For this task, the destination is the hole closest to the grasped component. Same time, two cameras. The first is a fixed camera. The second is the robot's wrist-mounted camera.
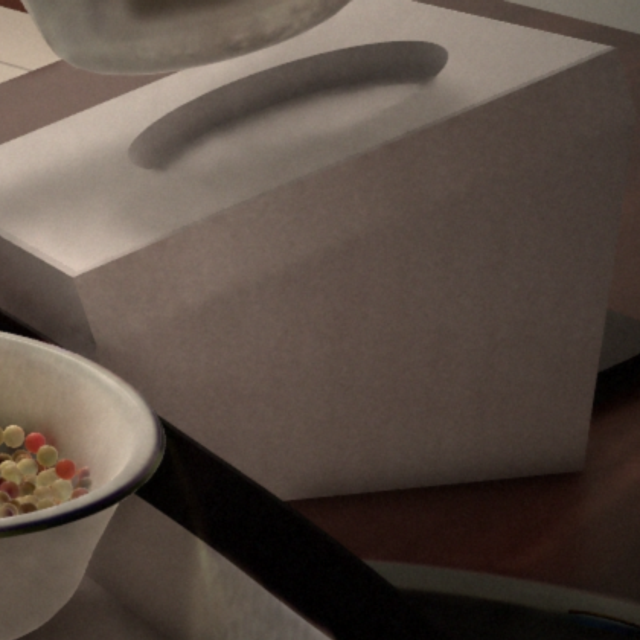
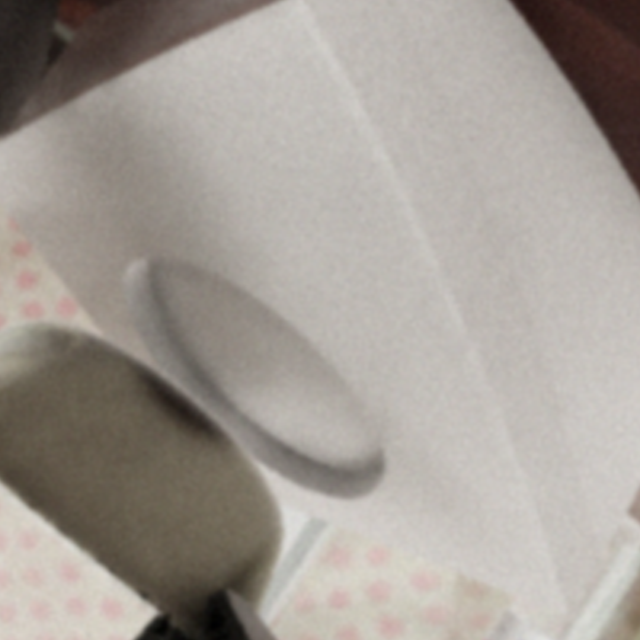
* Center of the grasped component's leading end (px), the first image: (218, 45)
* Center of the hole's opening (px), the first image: (285, 103)
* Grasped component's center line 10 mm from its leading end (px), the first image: (208, 8)
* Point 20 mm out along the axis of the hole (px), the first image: (262, 32)
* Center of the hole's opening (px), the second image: (245, 387)
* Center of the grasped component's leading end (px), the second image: (167, 410)
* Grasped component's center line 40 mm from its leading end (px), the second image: (63, 538)
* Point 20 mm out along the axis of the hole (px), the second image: (196, 441)
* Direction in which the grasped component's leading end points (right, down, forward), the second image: [0.61, -0.75, 0.26]
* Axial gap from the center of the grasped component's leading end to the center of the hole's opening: 21.1 mm
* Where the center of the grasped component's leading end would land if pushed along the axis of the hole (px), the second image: (222, 352)
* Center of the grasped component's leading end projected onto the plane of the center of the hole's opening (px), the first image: (242, 121)
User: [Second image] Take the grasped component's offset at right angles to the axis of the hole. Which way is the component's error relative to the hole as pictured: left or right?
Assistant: Left
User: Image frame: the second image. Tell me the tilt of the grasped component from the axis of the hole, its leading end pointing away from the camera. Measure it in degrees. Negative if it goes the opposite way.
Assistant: -2
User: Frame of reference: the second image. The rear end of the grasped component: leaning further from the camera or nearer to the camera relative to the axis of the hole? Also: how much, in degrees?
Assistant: Further, 2 degrees
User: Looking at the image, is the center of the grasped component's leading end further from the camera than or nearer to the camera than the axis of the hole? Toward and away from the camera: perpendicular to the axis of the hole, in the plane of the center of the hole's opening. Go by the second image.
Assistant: Nearer
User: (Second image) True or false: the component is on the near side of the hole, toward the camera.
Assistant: True
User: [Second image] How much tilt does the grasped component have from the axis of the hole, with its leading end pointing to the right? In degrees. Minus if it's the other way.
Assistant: -4
